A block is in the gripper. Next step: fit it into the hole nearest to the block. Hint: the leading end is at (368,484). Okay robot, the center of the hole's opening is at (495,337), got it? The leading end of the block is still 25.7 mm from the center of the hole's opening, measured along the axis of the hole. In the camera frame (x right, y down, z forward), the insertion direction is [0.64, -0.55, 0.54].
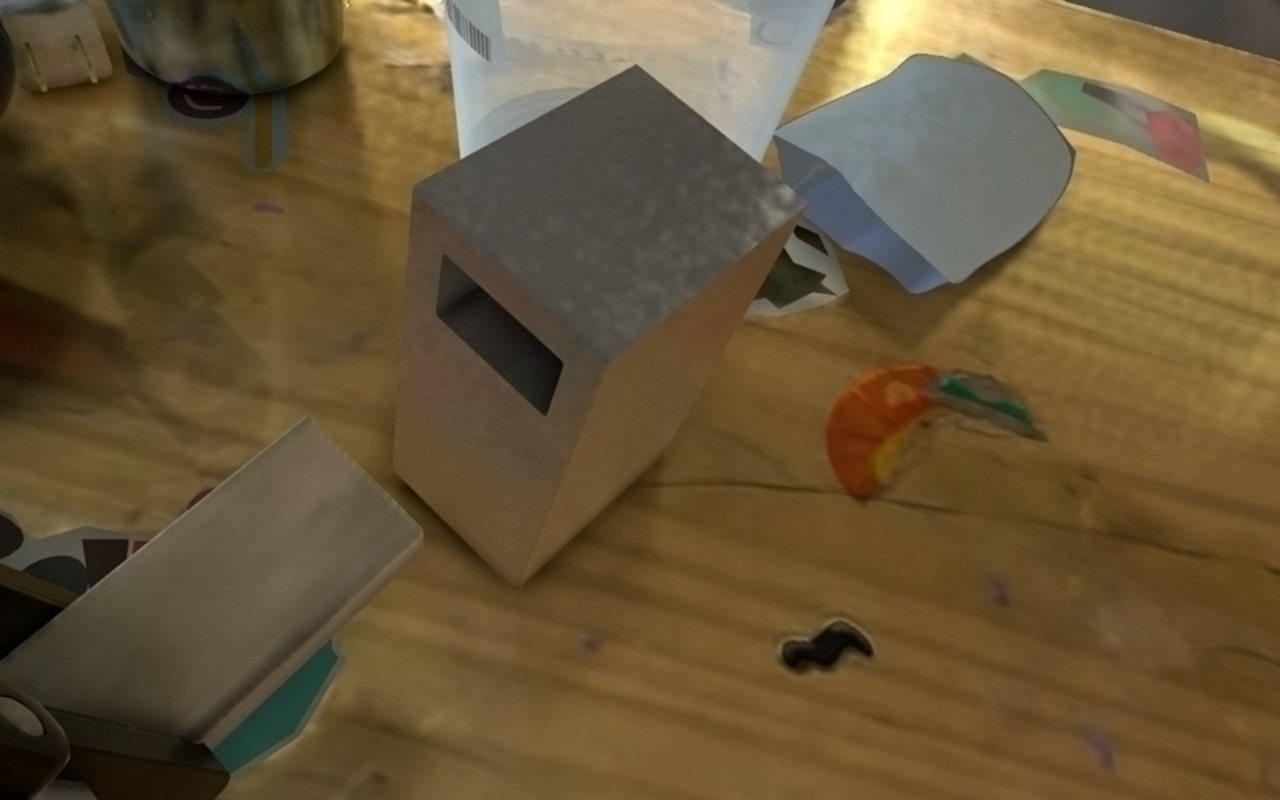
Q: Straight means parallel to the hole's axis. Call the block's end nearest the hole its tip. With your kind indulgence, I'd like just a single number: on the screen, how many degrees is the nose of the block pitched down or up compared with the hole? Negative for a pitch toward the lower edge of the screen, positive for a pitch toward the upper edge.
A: +4.6°

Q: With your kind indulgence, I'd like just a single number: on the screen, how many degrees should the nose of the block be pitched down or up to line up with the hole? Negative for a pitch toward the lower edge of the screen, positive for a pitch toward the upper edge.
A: -4.6°

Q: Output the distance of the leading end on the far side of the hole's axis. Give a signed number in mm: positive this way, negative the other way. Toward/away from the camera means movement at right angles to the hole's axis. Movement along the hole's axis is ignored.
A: +13.2

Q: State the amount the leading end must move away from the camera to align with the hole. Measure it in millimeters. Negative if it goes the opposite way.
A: -13.2

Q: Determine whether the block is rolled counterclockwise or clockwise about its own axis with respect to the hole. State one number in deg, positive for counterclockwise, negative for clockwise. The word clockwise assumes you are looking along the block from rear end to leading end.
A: -5.7

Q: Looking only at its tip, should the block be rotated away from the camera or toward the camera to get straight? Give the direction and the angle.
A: Away from the camera, 8.2°

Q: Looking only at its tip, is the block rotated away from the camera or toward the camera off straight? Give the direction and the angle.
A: Toward the camera, 8.2°

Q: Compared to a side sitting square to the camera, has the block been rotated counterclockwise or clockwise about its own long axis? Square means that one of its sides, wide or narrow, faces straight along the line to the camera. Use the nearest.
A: counterclockwise

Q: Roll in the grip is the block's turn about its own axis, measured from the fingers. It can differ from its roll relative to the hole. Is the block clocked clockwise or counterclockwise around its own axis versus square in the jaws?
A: clockwise

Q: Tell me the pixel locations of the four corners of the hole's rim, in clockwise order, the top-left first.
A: (442,252), (564,363), (545,417), (435,314)

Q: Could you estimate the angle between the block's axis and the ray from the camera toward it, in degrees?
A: 81.3°

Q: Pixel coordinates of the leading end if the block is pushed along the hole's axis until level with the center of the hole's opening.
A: (490,393)
